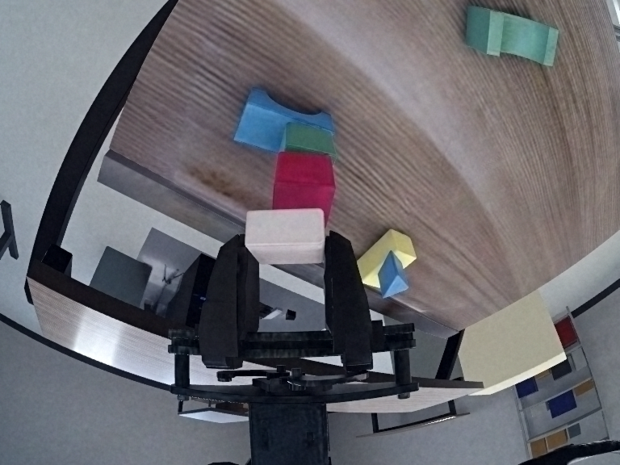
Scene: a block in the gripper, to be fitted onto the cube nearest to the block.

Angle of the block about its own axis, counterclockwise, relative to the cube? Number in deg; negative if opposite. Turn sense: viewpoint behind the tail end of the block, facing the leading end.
10
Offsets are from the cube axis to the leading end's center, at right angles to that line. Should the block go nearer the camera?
No
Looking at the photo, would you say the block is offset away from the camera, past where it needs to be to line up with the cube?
No
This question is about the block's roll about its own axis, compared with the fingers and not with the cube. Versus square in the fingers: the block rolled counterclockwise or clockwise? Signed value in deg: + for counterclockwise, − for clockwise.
1
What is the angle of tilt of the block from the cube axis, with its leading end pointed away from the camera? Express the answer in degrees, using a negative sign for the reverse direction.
-23
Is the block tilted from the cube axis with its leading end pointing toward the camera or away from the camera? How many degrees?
Toward, 23°
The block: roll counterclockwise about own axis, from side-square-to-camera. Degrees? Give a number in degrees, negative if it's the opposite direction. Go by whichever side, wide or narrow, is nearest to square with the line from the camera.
6
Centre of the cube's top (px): (301, 208)
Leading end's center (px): (288, 222)
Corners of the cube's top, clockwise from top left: (273, 182), (336, 187), (326, 231), (271, 228)
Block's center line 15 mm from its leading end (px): (287, 255)
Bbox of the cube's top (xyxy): [271, 182, 336, 231]
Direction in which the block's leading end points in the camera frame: [-0.02, -0.94, 0.34]
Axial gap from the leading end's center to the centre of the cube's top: 18.0 mm
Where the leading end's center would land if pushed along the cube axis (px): (288, 195)
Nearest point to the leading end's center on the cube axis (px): (302, 235)
